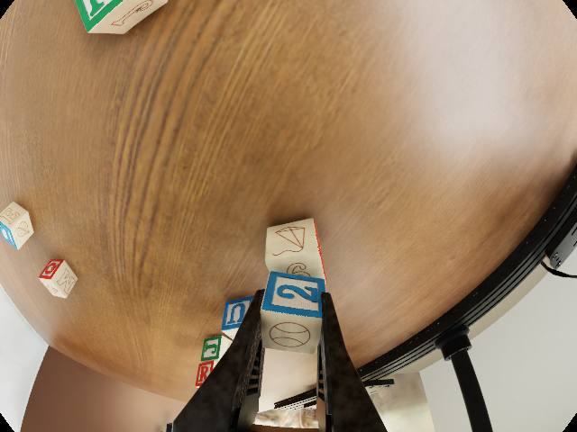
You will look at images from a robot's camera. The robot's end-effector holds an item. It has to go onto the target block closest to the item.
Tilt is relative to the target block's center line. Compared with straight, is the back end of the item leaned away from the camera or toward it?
Toward the camera
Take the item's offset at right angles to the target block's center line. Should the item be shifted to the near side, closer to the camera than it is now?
Yes
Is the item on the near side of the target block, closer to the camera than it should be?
No
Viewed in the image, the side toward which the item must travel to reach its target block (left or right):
Right
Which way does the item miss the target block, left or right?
left
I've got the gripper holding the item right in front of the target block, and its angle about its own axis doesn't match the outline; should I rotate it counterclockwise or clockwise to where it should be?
Rotate it 22° counterclockwise.
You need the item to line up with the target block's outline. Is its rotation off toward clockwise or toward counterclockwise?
It's off toward clockwise.
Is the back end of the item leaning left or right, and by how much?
Left, 5°
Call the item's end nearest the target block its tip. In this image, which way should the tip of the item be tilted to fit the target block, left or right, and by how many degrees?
Left, 5 degrees
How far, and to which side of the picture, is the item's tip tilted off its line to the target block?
5° to the right
